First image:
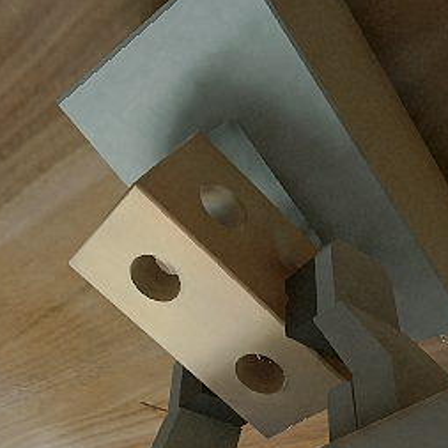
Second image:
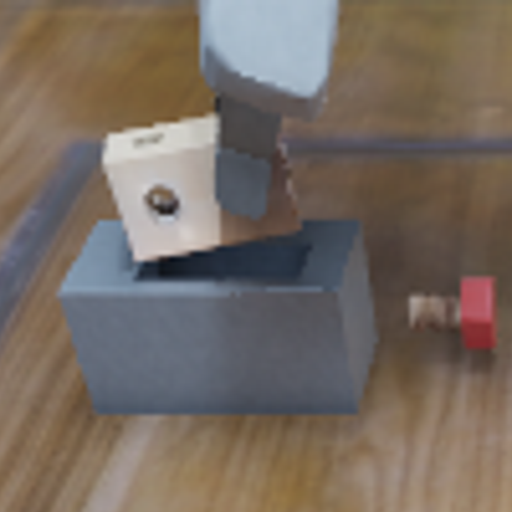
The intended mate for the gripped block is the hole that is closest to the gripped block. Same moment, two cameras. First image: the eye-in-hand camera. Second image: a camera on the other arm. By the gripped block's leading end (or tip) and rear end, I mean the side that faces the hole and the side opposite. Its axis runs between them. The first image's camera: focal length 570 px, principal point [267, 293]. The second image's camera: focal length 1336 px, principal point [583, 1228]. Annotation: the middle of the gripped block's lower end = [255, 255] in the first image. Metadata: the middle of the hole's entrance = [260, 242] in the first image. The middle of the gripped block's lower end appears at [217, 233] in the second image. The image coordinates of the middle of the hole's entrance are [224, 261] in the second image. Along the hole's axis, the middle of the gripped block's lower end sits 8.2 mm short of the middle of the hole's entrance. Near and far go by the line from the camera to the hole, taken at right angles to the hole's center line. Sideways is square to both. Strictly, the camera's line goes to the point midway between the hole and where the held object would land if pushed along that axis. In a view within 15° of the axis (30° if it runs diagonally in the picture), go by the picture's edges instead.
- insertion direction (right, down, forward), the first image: [0.29, -0.63, 0.72]
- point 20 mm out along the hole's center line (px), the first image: [235, 290]
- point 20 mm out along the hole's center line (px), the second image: [210, 197]
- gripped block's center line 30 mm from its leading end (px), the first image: [208, 327]

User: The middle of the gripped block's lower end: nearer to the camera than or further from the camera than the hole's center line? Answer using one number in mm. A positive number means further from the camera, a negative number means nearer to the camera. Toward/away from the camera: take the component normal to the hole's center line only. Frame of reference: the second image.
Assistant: 2.2

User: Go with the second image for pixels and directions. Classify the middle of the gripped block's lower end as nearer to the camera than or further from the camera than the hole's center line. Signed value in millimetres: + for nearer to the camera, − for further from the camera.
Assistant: -2.2
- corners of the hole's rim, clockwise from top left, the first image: [147, 172], [232, 117], [369, 309], [282, 337]

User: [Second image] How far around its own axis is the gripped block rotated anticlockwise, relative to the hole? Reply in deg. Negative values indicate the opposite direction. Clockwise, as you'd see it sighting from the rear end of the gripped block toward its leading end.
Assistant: 13

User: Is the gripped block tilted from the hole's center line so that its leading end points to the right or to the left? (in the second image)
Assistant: right

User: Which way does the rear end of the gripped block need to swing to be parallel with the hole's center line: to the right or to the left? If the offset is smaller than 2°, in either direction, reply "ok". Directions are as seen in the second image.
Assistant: right
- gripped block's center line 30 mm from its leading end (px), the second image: [189, 132]
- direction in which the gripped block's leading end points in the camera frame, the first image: [0.31, -0.56, 0.77]
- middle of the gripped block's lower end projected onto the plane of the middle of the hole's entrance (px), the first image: [265, 237]
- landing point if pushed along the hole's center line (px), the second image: [223, 258]
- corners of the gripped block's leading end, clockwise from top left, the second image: [137, 234], [296, 204], [300, 232], [135, 263]

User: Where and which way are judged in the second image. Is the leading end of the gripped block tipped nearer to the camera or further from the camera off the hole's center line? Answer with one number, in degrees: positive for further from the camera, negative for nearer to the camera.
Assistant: -4

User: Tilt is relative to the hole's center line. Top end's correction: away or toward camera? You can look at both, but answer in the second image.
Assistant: toward
